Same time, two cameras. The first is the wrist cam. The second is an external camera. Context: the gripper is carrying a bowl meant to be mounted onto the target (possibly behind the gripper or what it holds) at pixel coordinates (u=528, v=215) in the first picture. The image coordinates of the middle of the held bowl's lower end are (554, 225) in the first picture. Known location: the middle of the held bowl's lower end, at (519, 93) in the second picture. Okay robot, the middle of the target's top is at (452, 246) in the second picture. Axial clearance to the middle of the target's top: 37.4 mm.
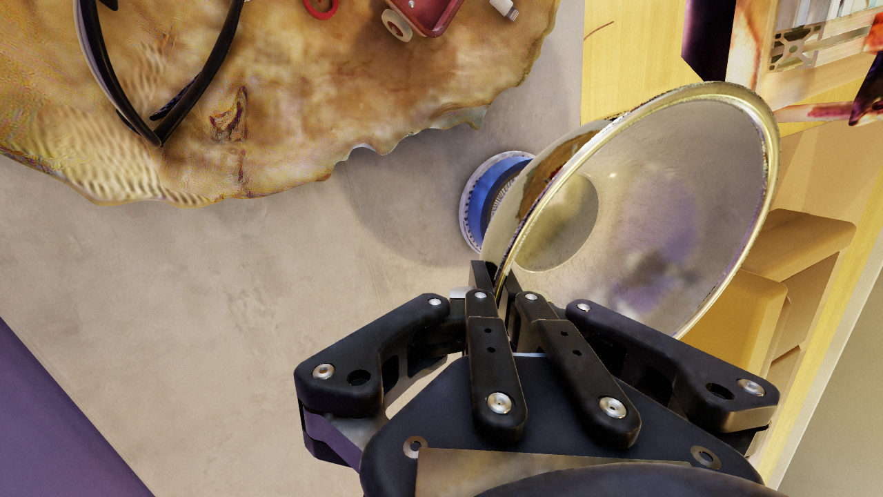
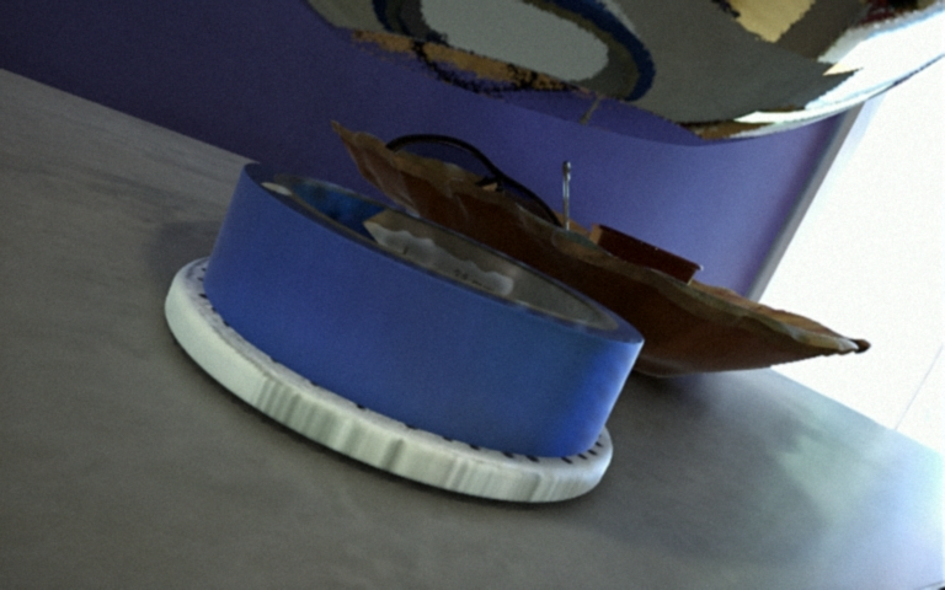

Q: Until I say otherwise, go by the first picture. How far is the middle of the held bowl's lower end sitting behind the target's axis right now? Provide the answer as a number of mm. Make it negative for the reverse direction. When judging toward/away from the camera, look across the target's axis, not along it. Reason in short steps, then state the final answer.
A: The first picture: leading end at (554, 225), target at (528, 215)
The second picture: leading end at (519, 93), target at (452, 246)
Let g be the gap along the axis, d the offset away from the first picture's camera, and s the offset downward in the first picture
s ≈ -0.6 mm
In the first picture it looks 20.4 mm out along the axis: 0.64 g + 0.77 d = 20.4
In the second picture it looks 37.7 mm out along the axis: 1.0 g - 0.1 d - 0.01 s = 37.7
Solving: g = 37.2 mm, d = -4.5 mm
=> -4.5
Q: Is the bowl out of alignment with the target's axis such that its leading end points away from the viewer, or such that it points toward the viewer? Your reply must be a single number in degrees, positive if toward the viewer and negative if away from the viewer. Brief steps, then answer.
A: Leading end at (554, 225)
50 mm back along its center line: (605, 257)
If it were straight, that would be at (608, 247)
The difference has a component of 2.9 px away from the viewer
At about 1.06 px/mm, that's 2.9 / 1.06 = 2.7 mm
Its back end leans asin(2.7 / 50) = 3° that way, so its leading end points toward the viewer
=> 3
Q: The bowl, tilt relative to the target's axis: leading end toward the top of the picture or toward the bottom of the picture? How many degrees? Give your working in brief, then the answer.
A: Leading end at (554, 225)
50 mm back along its center line: (605, 257)
If it were straight, that would be at (608, 247)
The difference has a component of 10.5 px toward the bottom of the picture
At about 1.63 px/mm, that's 10.5 / 1.63 = 6.4 mm
Its back end leans asin(6.4 / 50) = 7° that way, so its leading end points toward the top of the picture
=> 7° up
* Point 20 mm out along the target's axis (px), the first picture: (543, 221)
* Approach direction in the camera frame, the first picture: [-0.37, -0.34, 0.87]
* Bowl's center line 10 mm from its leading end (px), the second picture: (532, 47)
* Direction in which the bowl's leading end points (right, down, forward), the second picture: [-0.28, 0.93, 0.23]
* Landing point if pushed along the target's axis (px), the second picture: (453, 244)
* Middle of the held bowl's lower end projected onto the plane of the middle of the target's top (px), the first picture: (524, 213)
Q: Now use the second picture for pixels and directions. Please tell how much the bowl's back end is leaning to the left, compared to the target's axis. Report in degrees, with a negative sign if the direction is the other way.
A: 7
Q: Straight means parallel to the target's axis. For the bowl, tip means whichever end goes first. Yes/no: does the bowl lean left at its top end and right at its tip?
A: yes
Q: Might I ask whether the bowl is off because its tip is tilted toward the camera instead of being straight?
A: No
